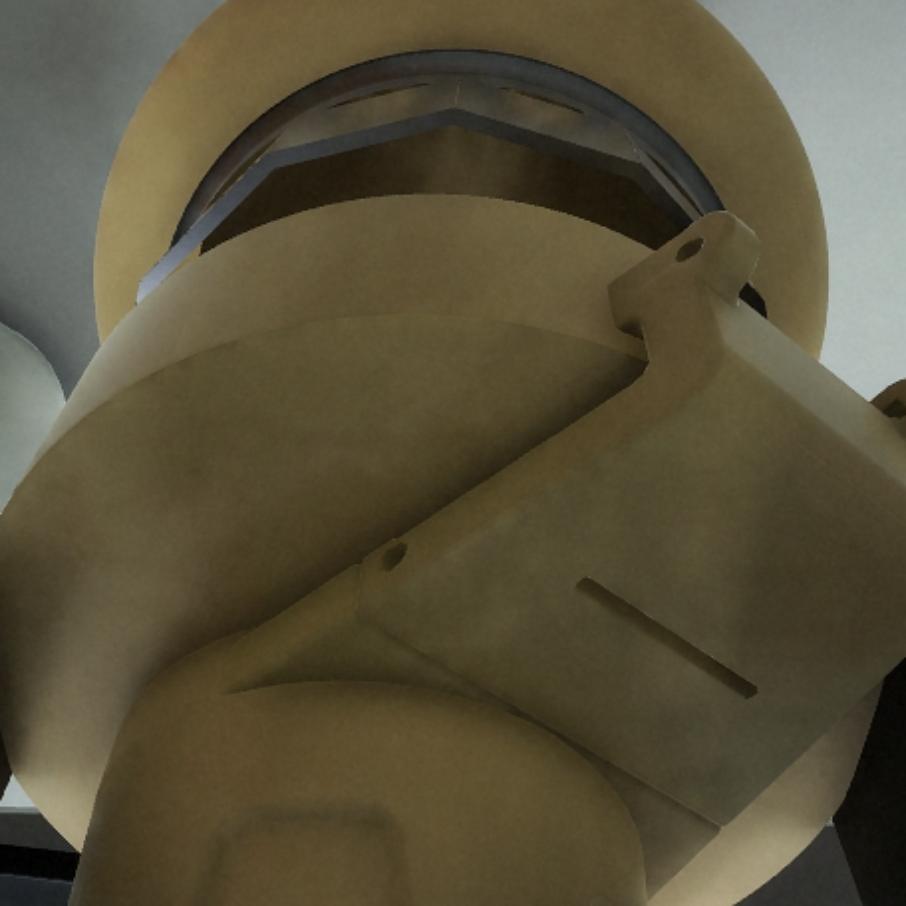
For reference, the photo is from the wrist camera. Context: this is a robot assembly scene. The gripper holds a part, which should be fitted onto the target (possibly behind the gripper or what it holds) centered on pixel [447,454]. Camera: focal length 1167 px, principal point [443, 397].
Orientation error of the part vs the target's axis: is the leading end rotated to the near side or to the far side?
near side
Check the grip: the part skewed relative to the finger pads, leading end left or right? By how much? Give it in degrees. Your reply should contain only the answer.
right, 1.5 degrees
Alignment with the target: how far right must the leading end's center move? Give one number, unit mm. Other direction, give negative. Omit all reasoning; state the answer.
0
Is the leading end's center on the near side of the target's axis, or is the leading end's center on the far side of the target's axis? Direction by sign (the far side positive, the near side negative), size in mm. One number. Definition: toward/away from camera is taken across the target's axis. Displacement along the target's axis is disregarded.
7
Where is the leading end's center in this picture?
[435, 550]
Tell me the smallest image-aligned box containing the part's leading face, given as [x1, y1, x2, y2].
[55, 191, 823, 804]
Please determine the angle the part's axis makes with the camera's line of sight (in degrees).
39.3 degrees
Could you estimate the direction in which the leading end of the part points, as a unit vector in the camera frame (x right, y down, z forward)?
[0.04, -0.53, 0.85]
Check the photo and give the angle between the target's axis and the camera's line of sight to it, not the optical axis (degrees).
25.8 degrees
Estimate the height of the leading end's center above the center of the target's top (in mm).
6 mm
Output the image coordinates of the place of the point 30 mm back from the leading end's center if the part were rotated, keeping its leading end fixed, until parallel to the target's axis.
[414, 777]
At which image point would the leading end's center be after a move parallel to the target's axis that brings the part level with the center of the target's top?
[437, 520]
